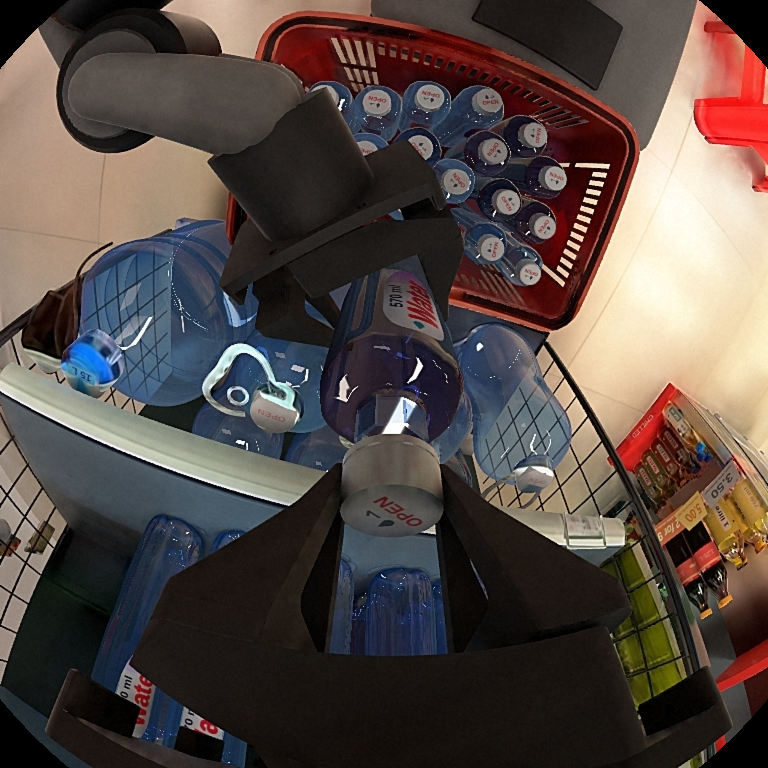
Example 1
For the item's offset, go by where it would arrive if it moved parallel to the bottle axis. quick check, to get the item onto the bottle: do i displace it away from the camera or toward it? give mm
toward the camera, 2.0 mm
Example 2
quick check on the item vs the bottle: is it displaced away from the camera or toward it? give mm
away from the camera, 2.0 mm
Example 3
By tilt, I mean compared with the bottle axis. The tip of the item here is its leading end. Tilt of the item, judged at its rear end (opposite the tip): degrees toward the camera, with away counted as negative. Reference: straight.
-2°
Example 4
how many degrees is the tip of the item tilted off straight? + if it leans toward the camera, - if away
+2°
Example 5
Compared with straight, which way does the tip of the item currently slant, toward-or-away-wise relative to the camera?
Toward the camera
